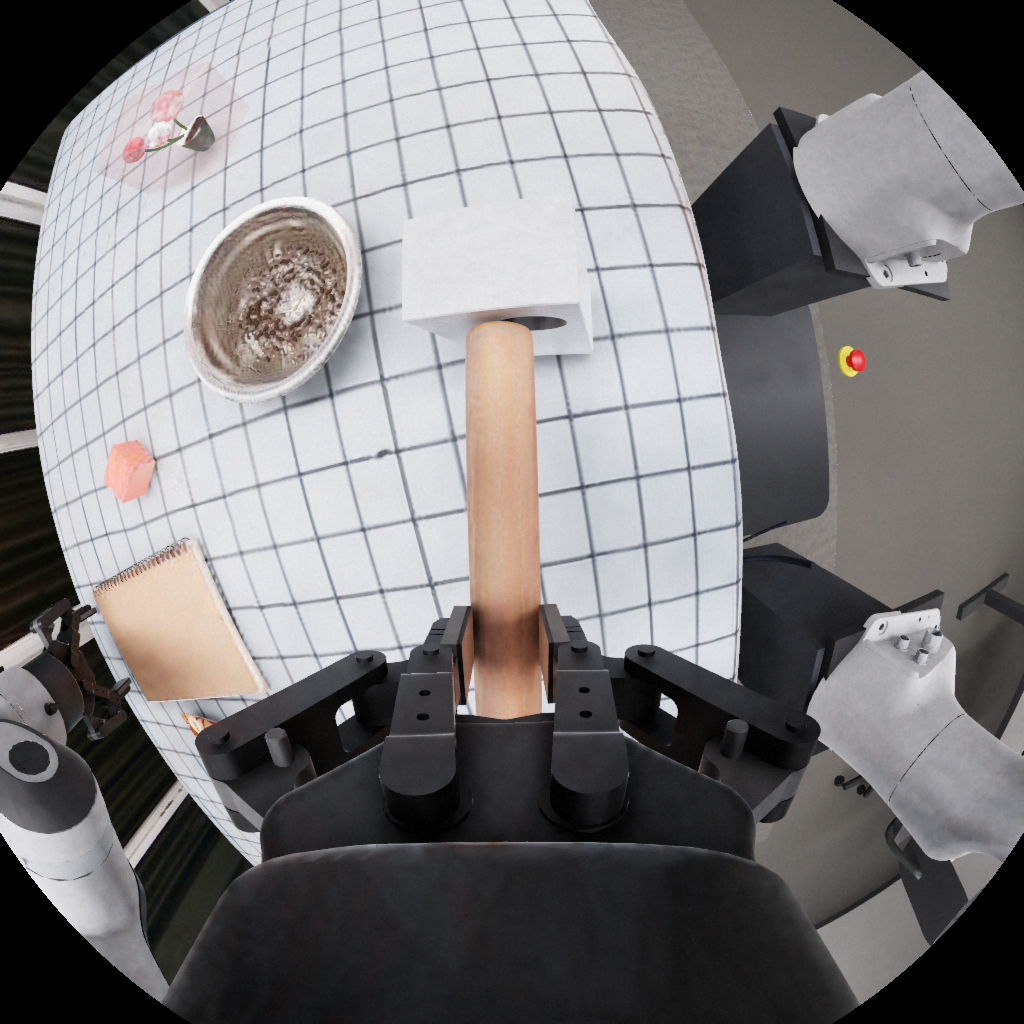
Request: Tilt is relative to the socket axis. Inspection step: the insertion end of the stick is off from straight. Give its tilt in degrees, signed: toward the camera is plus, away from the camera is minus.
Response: -13°
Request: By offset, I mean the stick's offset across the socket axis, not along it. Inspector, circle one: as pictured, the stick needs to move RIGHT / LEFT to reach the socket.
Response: Right
